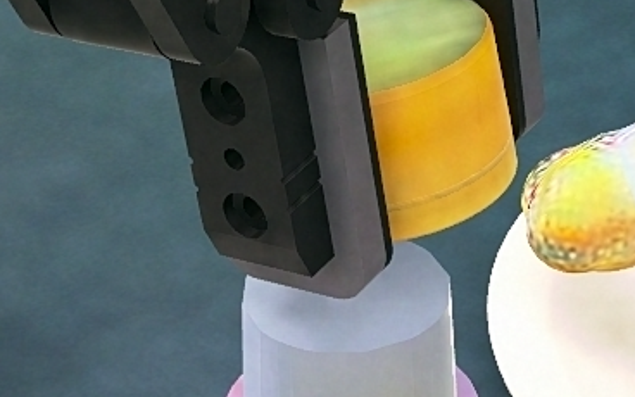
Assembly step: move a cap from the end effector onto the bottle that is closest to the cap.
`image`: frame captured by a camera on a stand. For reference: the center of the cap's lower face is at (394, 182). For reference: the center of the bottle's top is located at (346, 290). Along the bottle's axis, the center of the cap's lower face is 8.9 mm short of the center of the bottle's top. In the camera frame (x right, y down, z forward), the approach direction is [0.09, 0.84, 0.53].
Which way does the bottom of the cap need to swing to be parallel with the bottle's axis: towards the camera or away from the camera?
Away

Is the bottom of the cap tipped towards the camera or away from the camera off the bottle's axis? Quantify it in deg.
Towards, 5.3°

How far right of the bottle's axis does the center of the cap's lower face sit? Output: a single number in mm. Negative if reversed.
6.9

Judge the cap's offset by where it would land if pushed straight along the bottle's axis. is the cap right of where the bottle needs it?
yes

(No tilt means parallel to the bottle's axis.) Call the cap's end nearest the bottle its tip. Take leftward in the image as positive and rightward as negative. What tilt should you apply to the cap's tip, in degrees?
8.2°

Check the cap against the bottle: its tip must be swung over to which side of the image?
Left

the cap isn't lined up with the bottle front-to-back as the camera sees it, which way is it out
back, away from the camera

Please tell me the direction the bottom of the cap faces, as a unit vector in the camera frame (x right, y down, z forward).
[0.23, 0.87, 0.43]

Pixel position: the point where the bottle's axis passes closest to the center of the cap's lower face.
(342, 232)

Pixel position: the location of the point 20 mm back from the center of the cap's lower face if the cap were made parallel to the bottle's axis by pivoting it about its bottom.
(388, 49)

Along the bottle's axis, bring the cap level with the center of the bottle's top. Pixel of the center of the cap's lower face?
(397, 239)
